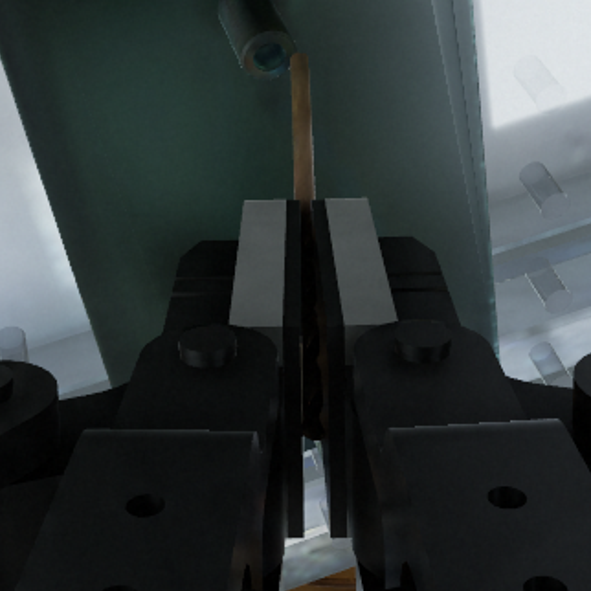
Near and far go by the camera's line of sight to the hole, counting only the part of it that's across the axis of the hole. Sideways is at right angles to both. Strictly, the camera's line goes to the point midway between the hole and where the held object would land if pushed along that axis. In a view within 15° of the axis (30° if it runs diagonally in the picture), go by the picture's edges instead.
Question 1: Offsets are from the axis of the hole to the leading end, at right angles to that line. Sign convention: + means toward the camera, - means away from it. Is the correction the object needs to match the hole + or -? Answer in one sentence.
The correction is +.
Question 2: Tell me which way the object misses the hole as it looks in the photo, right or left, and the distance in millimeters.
Right, 4 millimeters
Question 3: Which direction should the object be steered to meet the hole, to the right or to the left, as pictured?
It should be steered to the left.
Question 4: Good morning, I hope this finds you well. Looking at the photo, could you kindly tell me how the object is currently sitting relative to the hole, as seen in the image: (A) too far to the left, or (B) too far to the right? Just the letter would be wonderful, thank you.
B
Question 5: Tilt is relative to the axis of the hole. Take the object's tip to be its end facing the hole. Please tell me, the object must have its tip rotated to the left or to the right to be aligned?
To the left.
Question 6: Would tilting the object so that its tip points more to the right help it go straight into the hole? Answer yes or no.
no
